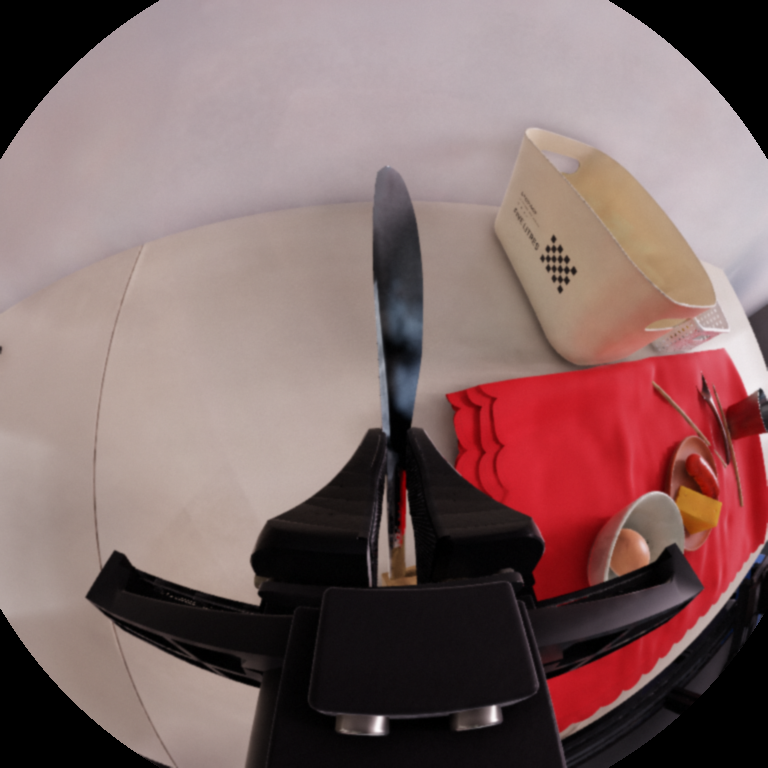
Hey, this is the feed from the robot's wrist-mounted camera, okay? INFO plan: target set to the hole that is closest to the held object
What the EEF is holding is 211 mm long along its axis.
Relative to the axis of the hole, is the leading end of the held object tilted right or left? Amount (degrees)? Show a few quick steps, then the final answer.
Leading end at (397, 577)
50 mm back along its center line: (397, 534)
If it were straight, that would be at (395, 514)
The difference has a component of 1.7 px right
At about 1.83 px/mm, that's 1.7 / 1.83 = 0.9 mm
Its back end leans asin(0.9 / 50) = 1° that way, so its leading end points left
=> 1 degree left
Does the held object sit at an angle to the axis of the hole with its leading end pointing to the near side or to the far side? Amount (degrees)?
19 degrees to the far side
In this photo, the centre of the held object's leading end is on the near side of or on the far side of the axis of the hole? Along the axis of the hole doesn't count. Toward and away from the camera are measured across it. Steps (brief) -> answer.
Leading end at (397, 577), hole at (412, 572)
Gap along the axis ≈ 3.9 mm
Pushed straight in, it lands at (397, 581)
Its miss has a component of 8.5 px to the near side
Scale that way ≈ 0.98 px/mm
Offset = 8.5 / 0.98 = 8.7 mm
=> near side
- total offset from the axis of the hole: 13.3 mm
